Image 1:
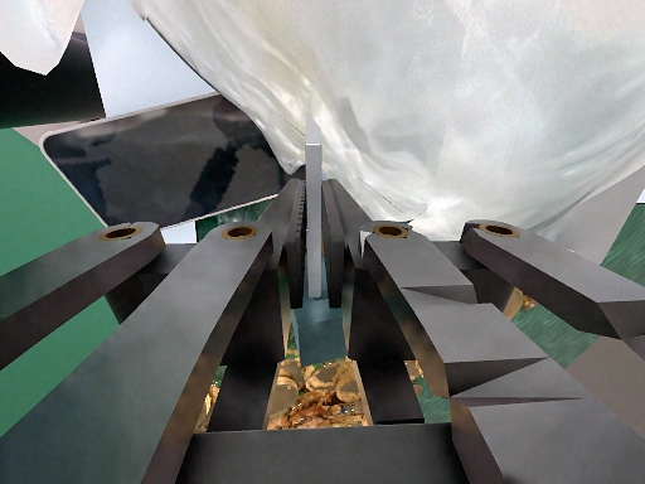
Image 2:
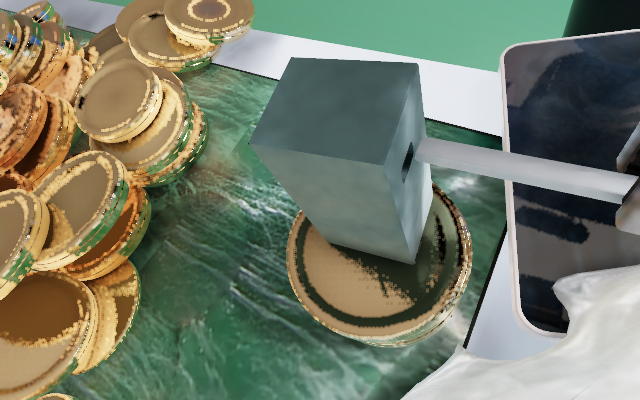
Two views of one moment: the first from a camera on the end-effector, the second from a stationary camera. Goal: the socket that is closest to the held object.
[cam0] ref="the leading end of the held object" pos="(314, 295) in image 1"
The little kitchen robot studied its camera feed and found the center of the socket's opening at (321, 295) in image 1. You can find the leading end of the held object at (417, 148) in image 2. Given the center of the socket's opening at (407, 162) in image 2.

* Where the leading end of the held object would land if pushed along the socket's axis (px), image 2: (411, 147)
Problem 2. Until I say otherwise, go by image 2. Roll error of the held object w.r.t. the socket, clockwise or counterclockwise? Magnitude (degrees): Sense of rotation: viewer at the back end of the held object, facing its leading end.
12 degrees clockwise
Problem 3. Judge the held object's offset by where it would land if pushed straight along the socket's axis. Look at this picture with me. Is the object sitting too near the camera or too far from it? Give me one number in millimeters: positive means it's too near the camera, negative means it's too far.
-1.4 mm
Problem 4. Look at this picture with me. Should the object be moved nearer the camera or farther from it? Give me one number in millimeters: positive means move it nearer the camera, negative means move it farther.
+1.4 mm
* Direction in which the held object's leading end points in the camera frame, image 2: [-0.90, -0.25, 0.37]
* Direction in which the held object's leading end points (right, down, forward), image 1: [-0.01, 0.89, 0.45]
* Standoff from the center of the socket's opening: 0.18 cm
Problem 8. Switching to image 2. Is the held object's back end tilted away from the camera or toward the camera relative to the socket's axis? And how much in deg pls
3 degrees away
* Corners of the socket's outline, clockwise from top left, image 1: (311, 292), (328, 289), (331, 297), (313, 301)
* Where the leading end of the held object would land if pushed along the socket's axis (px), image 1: (314, 297)
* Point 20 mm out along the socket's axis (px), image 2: (485, 174)
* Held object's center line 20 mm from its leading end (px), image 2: (495, 163)
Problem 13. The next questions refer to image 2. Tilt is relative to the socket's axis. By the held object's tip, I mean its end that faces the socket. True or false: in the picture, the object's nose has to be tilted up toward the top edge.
False
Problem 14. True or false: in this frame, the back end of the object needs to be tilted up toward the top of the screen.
True
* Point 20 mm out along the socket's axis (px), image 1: (321, 269)
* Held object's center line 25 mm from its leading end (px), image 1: (314, 259)
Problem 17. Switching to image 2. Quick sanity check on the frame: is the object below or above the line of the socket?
Above
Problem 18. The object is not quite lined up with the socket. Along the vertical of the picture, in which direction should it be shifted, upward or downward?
Downward
